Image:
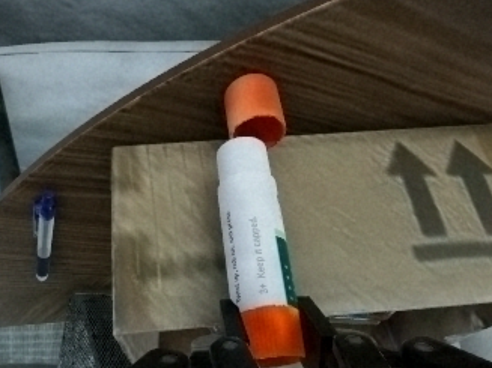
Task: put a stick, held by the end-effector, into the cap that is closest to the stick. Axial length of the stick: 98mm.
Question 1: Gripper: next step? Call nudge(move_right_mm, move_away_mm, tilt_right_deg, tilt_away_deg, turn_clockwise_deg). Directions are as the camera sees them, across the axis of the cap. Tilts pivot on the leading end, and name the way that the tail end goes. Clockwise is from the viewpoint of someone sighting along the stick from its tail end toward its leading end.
nudge(9.1, -3.0, 1, 1, 0)
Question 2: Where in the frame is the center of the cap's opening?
[257, 134]
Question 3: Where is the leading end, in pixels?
[241, 153]
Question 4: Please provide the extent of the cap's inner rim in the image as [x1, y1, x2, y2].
[232, 116, 283, 151]
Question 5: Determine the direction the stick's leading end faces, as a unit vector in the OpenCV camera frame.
[-0.09, -0.92, 0.38]
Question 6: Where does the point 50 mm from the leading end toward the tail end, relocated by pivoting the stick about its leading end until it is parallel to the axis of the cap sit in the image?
[257, 249]
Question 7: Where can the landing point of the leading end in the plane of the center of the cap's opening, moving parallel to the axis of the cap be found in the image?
[239, 143]
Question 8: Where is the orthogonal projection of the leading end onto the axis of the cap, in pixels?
[259, 145]
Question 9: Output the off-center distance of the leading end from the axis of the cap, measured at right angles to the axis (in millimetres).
9.6 mm
